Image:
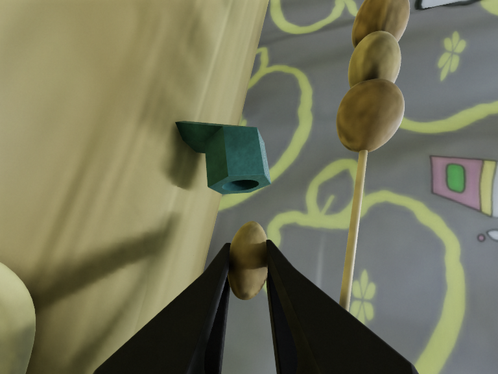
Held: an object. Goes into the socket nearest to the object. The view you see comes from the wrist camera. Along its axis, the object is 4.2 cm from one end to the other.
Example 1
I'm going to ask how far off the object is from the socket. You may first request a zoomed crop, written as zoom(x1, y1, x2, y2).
zoom(130, 130, 350, 350)
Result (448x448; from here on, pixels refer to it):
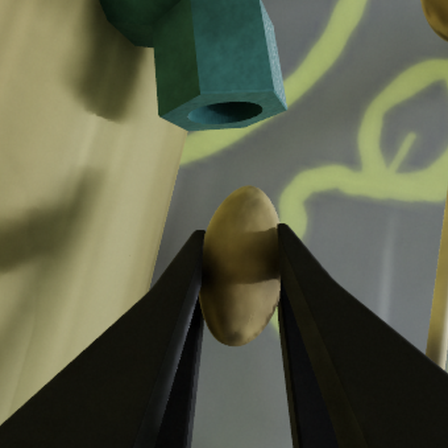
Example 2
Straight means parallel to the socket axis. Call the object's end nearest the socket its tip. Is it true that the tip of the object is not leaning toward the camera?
Yes
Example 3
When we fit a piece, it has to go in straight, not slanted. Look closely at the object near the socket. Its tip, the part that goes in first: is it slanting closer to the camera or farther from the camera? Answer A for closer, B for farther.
B
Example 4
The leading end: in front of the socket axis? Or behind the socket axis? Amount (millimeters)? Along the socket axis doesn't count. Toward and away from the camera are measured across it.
behind, 4.9 mm
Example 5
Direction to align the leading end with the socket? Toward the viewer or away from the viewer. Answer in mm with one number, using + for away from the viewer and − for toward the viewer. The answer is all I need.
-4.9
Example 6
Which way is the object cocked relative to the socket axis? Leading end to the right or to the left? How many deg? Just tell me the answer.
right, 13.3°
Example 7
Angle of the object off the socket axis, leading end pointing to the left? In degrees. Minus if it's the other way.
-13.3
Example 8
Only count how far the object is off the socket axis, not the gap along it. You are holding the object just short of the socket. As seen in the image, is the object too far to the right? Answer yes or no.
Yes
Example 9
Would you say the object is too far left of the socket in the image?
No
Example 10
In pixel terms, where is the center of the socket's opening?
[225, 113]
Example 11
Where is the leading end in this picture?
[251, 187]
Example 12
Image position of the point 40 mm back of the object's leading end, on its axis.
[234, 335]
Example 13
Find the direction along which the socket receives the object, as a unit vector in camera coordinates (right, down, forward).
[-0.13, -0.95, 0.29]
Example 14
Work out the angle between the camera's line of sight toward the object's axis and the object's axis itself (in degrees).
63.8°
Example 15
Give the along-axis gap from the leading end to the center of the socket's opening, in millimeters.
22.9 mm
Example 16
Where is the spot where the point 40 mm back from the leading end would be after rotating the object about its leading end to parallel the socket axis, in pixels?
[270, 332]
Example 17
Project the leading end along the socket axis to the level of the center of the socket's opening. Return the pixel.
[241, 116]
